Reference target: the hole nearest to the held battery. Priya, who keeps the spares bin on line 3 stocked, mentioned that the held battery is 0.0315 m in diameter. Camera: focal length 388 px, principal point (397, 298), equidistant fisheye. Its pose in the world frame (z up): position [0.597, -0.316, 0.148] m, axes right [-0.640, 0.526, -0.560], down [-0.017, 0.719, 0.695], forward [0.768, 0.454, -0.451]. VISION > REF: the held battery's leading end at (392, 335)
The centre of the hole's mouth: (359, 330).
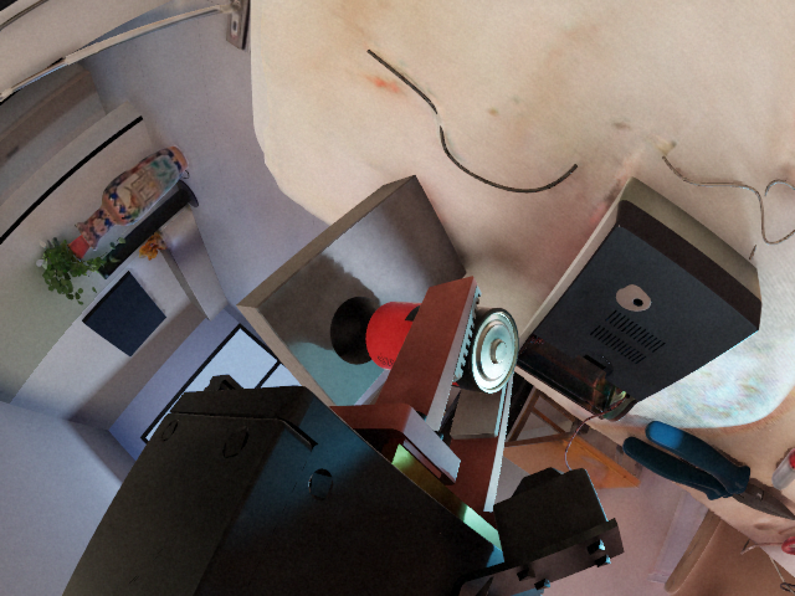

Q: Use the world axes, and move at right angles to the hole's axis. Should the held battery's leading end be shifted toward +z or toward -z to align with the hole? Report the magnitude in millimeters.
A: +z, 5 mm

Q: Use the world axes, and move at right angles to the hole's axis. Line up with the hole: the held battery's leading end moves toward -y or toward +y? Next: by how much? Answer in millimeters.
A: -y, 8 mm

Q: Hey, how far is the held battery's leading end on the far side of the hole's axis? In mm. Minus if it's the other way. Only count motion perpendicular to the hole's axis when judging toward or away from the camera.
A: +9

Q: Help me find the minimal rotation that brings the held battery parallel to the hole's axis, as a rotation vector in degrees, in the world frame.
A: [0, 0, 1]

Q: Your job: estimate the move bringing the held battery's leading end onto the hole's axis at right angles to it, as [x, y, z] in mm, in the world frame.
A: [0.0, -7.5, 5.5]

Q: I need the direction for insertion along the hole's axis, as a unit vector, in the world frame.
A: [1.00, 0.00, 0.00]

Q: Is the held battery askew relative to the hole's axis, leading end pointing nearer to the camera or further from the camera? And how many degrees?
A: nearer, 1°

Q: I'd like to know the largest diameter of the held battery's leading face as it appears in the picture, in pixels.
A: 68 px

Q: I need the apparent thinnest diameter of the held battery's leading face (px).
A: 52 px

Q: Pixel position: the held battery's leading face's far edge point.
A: (417, 339)

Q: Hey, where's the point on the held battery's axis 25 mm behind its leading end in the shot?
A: (432, 341)

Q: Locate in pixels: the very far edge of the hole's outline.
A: (386, 334)

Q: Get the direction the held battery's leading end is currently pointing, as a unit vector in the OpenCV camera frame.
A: [-0.66, -0.03, 0.75]

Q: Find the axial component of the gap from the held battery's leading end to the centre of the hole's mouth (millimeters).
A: 13 mm

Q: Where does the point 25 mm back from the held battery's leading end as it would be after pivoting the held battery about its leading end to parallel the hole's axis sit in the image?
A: (431, 341)

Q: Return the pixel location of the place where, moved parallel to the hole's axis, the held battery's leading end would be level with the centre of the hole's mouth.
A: (375, 333)
